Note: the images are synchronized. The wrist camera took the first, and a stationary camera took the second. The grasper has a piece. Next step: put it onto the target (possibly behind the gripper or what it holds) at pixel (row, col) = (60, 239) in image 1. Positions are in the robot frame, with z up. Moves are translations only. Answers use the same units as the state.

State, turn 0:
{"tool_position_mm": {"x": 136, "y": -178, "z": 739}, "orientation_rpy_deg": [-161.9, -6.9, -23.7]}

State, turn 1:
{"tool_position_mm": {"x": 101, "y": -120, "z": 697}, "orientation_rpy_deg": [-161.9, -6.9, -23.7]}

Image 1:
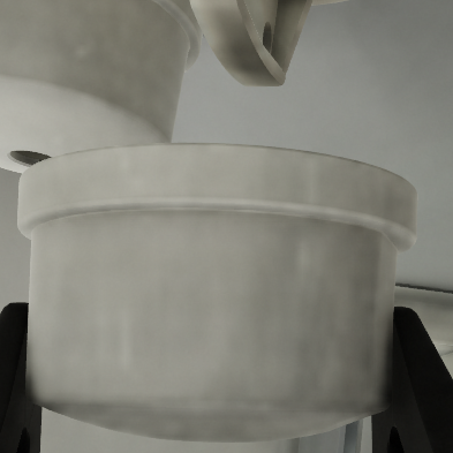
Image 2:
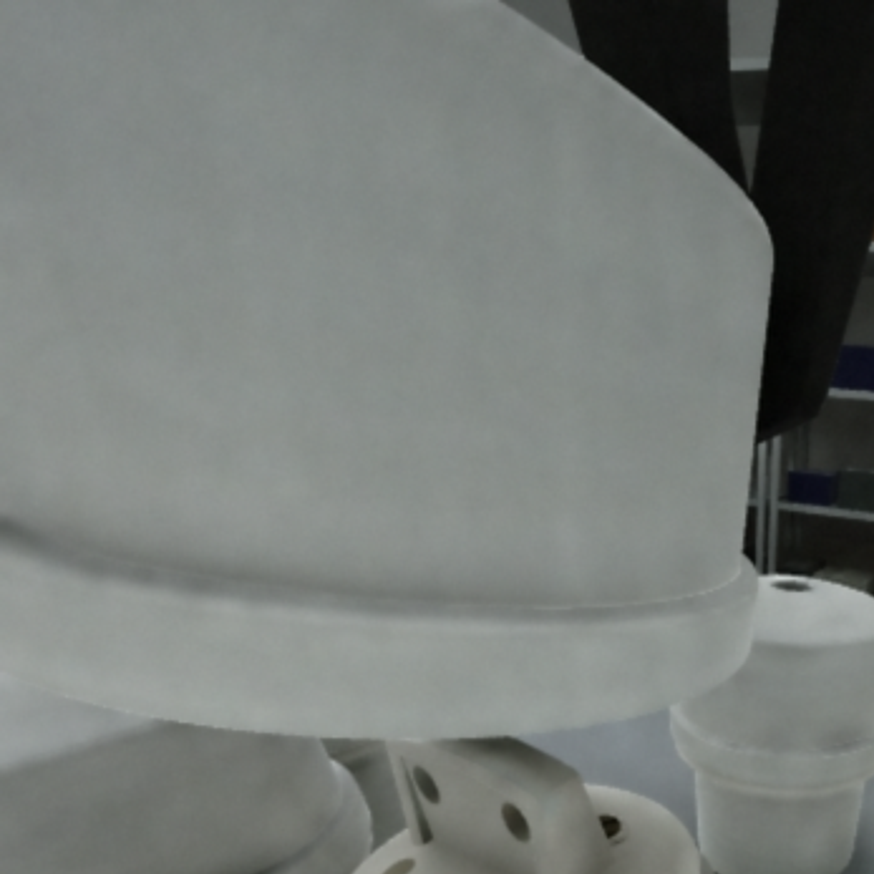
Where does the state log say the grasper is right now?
{"x": 101, "y": -120, "z": 697}

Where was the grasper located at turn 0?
{"x": 136, "y": -178, "z": 739}

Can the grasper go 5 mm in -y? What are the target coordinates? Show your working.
Now at {"x": 101, "y": -120, "z": 697}
Move by {"x": 0, "y": -5, "z": 0}
x: 101 + 0 = 101
y: -120 - 5 = -125
z: 697 + 0 = 697
Answer: {"x": 101, "y": -125, "z": 697}

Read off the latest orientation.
[-161.9, -6.9, -23.7]

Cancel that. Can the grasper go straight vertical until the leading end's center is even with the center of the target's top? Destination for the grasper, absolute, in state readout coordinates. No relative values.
{"x": 101, "y": -120, "z": 681}
